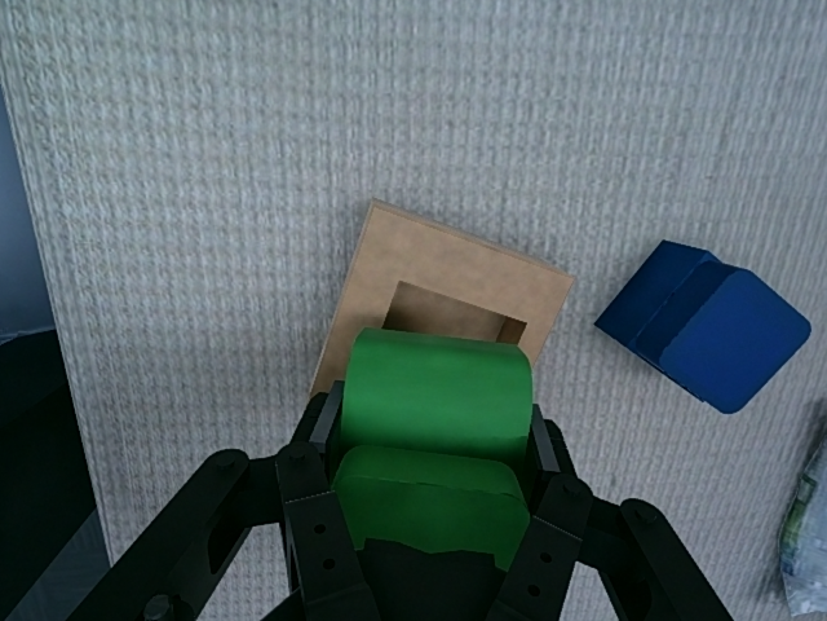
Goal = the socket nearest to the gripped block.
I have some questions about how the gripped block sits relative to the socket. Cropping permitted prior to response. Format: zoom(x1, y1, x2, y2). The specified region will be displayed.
zoom(240, 120, 660, 540)
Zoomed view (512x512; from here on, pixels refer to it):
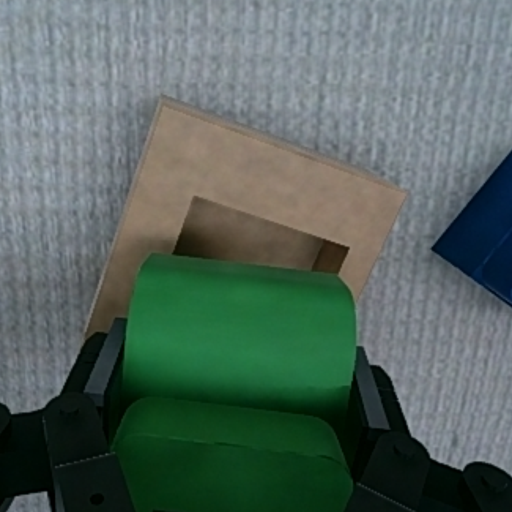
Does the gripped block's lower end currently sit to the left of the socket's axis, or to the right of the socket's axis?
Left
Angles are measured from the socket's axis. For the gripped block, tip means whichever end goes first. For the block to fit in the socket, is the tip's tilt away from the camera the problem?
Yes
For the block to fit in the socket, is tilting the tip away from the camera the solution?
No
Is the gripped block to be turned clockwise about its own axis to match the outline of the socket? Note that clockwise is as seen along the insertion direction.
Yes
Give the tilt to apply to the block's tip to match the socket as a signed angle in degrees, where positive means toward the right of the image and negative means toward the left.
-4°
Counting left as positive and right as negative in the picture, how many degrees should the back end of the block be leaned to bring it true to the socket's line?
-4°
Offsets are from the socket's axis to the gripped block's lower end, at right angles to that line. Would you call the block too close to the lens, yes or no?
No
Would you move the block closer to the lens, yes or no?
Yes
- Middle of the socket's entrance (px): [243, 297]
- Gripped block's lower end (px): [233, 352]
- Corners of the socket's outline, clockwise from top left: [193, 194], [350, 247], [287, 386], [139, 345]
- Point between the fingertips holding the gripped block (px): [235, 358]
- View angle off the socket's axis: 26°
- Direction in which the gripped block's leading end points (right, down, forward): [0.04, -0.14, 0.99]
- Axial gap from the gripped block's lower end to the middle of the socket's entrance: 36.0 mm
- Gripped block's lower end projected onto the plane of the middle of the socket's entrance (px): [221, 307]
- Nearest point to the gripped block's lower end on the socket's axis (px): [259, 340]
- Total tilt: 12°
